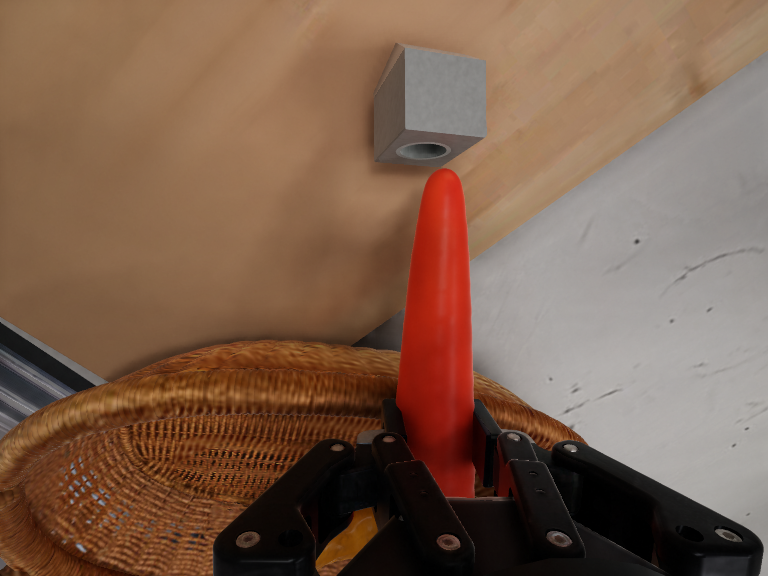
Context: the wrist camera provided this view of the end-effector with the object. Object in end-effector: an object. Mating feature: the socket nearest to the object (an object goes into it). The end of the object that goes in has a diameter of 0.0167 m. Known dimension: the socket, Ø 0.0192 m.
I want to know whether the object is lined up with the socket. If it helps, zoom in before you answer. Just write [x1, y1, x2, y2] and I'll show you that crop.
[330, 80, 550, 300]
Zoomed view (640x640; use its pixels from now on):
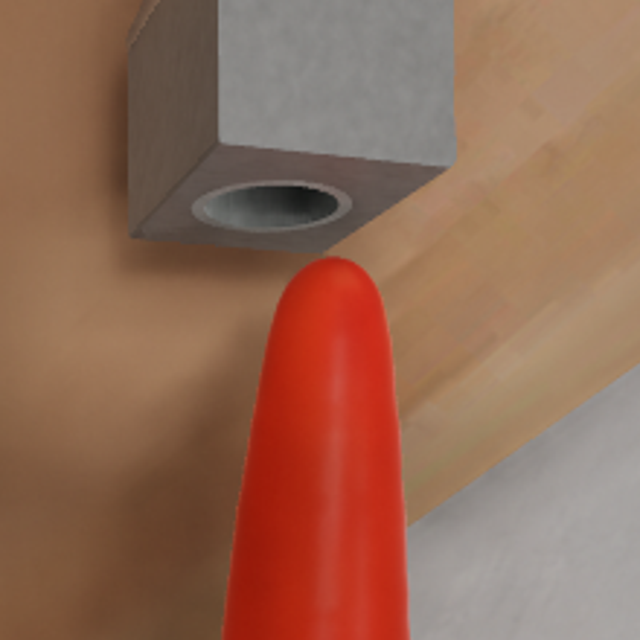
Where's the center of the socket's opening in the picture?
[271, 207]
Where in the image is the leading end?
[331, 256]
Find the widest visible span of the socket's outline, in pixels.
134 px
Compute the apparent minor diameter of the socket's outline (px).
42 px
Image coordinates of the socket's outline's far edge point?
[273, 228]
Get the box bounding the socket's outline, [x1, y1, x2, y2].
[204, 185, 339, 228]
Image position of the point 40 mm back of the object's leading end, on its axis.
[326, 542]
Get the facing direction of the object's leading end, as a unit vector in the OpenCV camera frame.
[-0.01, -0.98, -0.19]
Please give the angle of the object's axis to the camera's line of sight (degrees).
86°
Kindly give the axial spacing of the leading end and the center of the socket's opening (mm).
8.5 mm
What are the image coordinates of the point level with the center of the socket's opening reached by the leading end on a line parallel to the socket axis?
[331, 195]
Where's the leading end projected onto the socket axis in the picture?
[271, 267]
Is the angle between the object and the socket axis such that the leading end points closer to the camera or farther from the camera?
Closer
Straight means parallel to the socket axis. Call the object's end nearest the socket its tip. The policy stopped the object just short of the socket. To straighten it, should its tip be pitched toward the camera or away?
Its tip should be pitched away from the camera.
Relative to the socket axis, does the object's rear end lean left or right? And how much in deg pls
Left, 1°
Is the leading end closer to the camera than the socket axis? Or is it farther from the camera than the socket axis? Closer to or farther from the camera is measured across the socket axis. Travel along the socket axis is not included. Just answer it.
Closer
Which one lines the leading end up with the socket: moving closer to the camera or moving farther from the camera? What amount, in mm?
Farther, 4.3 mm
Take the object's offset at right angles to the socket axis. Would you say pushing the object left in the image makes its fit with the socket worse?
No
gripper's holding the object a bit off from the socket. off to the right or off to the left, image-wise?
to the right
